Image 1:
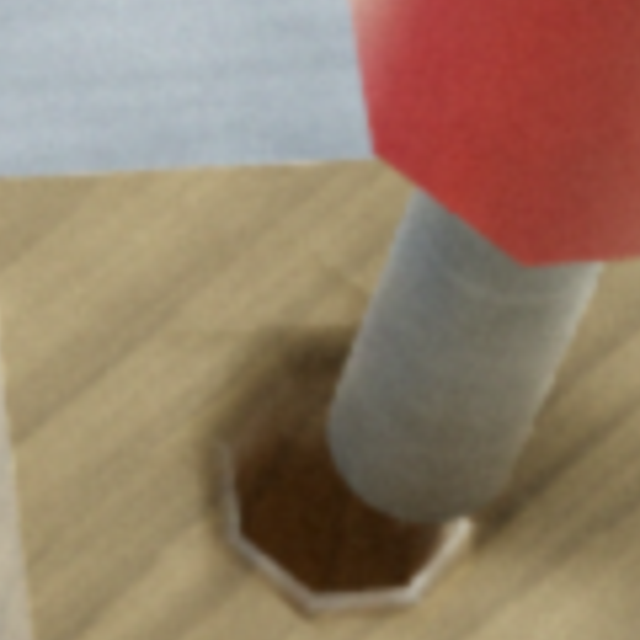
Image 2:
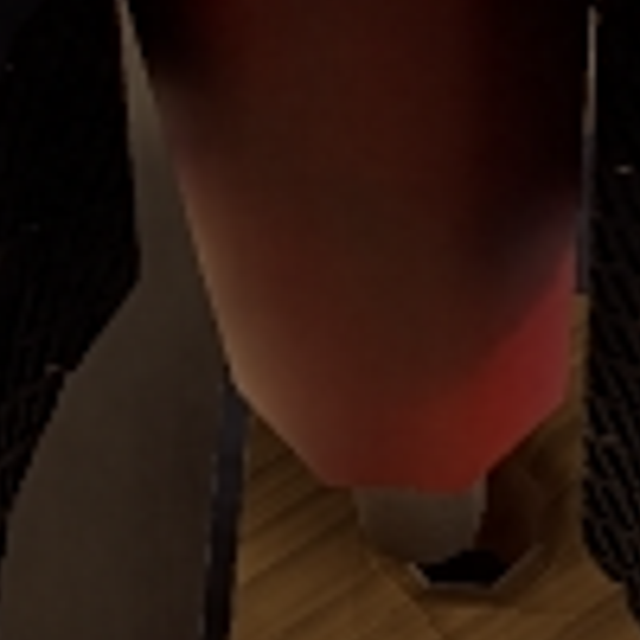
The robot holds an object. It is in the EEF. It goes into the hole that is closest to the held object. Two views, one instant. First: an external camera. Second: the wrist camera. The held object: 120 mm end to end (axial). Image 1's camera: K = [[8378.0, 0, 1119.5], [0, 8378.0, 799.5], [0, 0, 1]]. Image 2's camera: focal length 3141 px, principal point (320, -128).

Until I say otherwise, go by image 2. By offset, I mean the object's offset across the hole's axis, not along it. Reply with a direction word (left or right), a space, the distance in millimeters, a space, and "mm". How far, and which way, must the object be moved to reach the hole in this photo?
right 2.9 mm

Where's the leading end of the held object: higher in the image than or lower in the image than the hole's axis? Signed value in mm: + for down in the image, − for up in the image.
0.4

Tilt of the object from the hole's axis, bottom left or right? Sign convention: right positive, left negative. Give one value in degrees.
1

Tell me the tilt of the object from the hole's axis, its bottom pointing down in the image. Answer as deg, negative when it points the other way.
-1
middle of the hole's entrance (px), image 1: (353, 470)
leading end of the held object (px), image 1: (421, 439)
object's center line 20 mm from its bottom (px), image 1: (495, 260)
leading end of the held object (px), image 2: (420, 504)
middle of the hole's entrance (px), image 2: (464, 503)
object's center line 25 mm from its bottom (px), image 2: (410, 404)
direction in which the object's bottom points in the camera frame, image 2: [0.05, 0.42, 0.91]
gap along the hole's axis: 1.6 mm
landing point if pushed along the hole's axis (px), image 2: (420, 510)
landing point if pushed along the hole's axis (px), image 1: (416, 452)

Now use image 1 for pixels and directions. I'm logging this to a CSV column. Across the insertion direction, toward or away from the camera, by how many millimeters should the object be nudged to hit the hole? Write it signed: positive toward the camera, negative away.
1.9

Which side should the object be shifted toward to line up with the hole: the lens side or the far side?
the lens side
